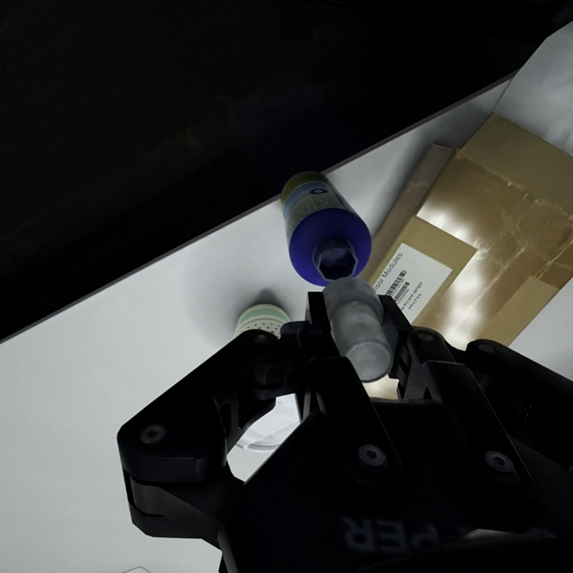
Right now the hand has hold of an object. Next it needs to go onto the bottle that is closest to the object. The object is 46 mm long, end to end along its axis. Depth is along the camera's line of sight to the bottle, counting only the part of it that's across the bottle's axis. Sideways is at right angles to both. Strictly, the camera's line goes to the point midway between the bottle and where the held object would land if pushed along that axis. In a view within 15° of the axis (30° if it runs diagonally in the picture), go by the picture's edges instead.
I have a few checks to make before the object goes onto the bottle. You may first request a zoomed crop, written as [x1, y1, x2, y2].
[210, 210, 430, 430]
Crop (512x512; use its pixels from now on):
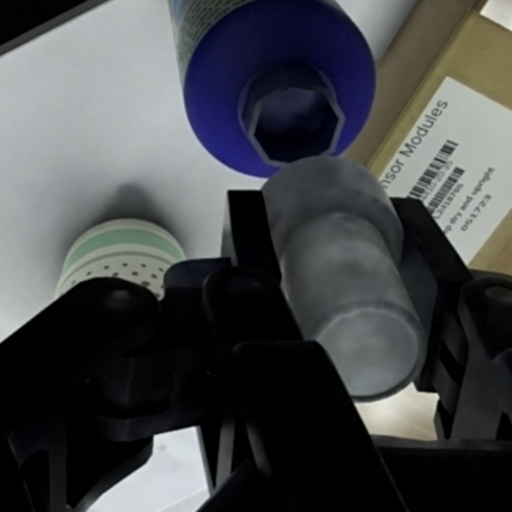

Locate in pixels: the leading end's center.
(319, 220)

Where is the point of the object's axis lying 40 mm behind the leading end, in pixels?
(359, 333)

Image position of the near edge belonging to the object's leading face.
(293, 160)

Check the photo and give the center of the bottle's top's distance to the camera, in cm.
19.9 cm

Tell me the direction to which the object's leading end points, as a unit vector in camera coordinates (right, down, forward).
[-0.01, -0.41, 0.91]

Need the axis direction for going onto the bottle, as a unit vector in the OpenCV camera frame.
[-0.06, -0.46, 0.89]

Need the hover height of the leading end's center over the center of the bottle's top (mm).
33.7 mm

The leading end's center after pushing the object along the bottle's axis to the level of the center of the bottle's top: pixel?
(289, 149)

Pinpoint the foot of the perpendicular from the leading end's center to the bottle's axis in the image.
(328, 195)

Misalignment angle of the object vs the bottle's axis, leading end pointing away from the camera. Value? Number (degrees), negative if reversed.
4

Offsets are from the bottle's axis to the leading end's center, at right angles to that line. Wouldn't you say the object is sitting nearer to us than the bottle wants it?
No

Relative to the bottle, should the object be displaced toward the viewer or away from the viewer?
Toward the viewer

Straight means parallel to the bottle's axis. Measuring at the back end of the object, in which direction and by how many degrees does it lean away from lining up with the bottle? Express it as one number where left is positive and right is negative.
+2°

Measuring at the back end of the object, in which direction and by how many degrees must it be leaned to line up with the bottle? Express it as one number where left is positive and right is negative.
-2°

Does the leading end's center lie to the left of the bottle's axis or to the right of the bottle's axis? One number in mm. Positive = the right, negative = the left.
-3.5
